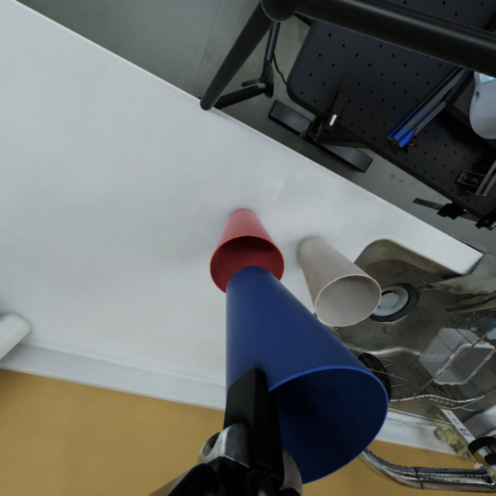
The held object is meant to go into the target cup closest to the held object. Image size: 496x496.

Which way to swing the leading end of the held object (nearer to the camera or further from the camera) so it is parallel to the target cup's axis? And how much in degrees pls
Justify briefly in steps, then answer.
Leading end at [251, 288]
50 mm back along its center line: [261, 314]
If it were straight, that would be at [254, 320]
The difference has a component of 4.6 px nearer to the camera
At about 0.76 px/mm, that's 4.6 / 0.76 = 6.1 mm
Its back end leans asin(6.1 / 50) = 7° that way, so its leading end points further from the camera
Answer: Nearer, 7 degrees
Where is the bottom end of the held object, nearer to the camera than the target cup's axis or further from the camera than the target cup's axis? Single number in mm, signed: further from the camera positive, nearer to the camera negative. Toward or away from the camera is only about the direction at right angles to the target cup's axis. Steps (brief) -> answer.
Leading end at [251, 288], target cup at [247, 269]
Gap along the axis ≈ 16.9 mm
Pushed straight in, it lands at [250, 280]
Its miss has a component of 11.3 px further from the camera
Scale that way ≈ 0.68 px/mm
Offset = 11.3 / 0.68 = 16.6 mm
Answer: 16.6
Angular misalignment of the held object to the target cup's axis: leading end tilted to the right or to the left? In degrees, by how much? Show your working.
Leading end at [251, 288]
50 mm back along its center line: [261, 314]
If it were straight, that would be at [254, 320]
The difference has a component of 7.8 px to the right
At about 1.03 px/mm, that's 7.8 / 1.03 = 7.6 mm
Its back end leans asin(7.6 / 50) = 9° that way, so its leading end points to the left
Answer: Left, 9 degrees
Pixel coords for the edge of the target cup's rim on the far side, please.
[250, 297]
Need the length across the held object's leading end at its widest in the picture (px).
50 px
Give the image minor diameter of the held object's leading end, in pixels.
43 px
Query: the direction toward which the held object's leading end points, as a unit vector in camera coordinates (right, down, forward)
[-0.19, -0.32, 0.93]
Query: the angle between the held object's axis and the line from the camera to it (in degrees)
32 degrees
